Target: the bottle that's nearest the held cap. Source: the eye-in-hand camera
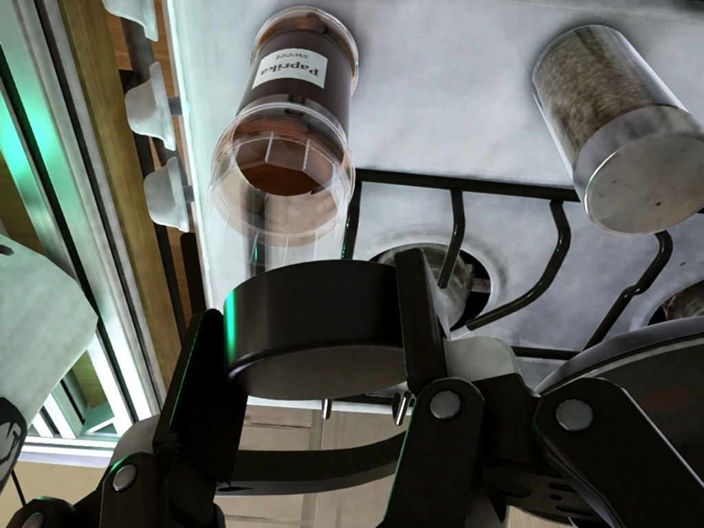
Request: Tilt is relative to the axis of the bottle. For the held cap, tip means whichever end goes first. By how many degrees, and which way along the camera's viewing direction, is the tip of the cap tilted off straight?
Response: 17.3° toward the camera
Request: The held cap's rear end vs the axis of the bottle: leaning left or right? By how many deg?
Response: Right, 10.6 degrees
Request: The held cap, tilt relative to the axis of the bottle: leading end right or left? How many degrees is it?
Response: Left, 10.6 degrees
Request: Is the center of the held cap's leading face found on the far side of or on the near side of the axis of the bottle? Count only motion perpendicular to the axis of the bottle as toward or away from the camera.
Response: Near side
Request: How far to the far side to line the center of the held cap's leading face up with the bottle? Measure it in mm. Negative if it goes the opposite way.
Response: 6
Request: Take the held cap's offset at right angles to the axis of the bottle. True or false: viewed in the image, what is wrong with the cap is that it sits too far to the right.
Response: True
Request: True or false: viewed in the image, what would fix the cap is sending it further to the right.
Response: False
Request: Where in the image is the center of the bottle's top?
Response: [274, 219]
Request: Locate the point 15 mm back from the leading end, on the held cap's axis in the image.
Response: [328, 361]
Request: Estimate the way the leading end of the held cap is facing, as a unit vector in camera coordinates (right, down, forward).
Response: [-0.11, -0.89, 0.45]
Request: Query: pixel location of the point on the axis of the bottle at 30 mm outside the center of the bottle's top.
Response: [260, 291]
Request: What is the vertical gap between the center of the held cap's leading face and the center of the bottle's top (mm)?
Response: 37 mm
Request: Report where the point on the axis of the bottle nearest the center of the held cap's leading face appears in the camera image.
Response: [256, 310]
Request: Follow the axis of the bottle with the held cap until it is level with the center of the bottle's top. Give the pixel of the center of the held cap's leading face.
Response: [330, 213]
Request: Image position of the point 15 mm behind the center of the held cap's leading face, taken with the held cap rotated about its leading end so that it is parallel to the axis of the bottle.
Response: [319, 352]
